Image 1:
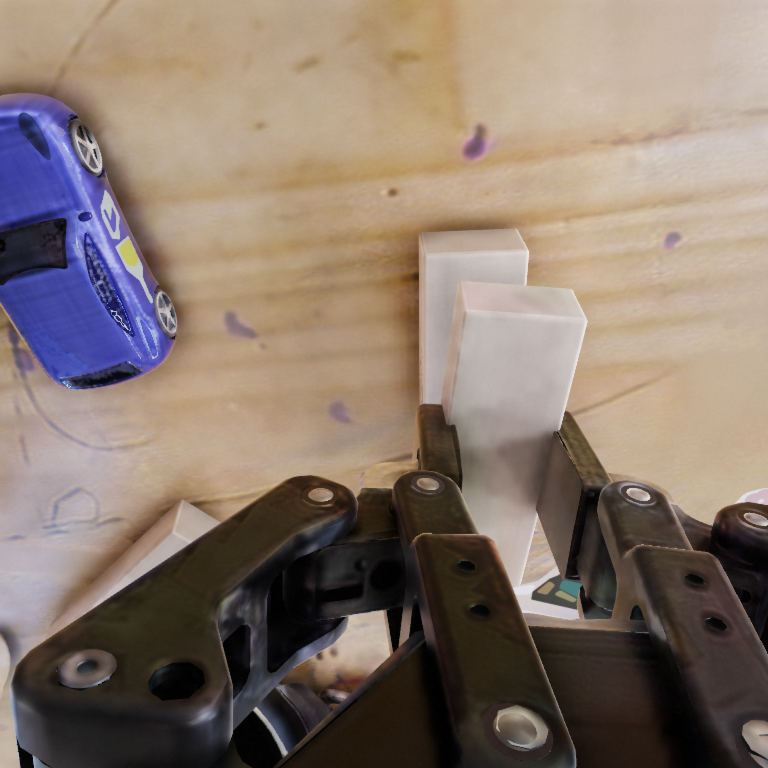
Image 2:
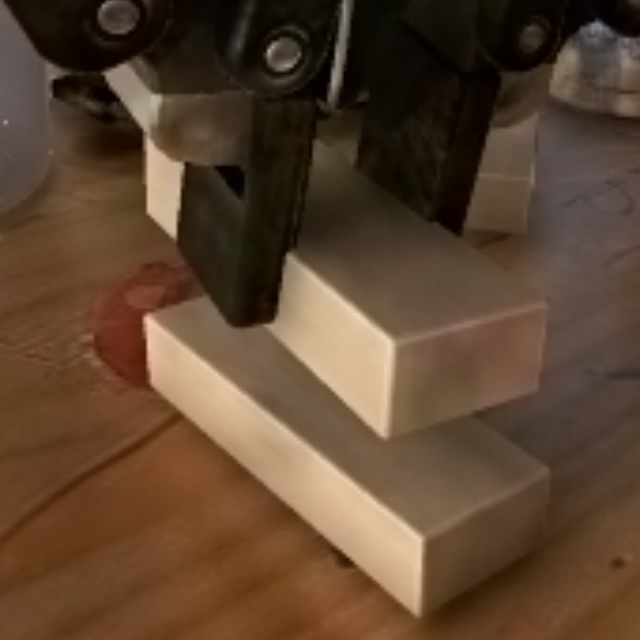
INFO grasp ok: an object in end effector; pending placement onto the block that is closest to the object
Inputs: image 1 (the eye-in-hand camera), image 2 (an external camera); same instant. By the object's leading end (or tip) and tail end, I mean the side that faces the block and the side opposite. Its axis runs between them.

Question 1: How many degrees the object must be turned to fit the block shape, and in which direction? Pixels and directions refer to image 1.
6° counterclockwise
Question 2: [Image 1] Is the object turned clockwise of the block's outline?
Yes.
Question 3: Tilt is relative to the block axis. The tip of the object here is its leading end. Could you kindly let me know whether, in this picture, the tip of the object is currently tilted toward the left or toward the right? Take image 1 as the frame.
The tip is tilted toward the right.
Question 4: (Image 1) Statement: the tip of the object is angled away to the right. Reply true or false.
true
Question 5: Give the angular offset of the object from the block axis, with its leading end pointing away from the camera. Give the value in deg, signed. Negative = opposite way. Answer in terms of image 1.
1
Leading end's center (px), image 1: [488, 427]
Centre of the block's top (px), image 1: [471, 389]
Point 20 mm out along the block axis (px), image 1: [483, 436]
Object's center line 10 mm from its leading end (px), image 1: [493, 453]
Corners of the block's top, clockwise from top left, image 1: [422, 255], [531, 250], [510, 497], [422, 502]
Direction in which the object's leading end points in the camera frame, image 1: [0.01, -0.54, 0.84]
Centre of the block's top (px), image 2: [334, 385]
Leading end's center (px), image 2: [325, 295]
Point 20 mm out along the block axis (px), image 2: [334, 274]
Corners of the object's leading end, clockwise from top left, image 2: [145, 214], [284, 193], [539, 393], [383, 443]
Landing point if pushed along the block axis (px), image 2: [325, 389]
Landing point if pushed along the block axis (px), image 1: [477, 388]
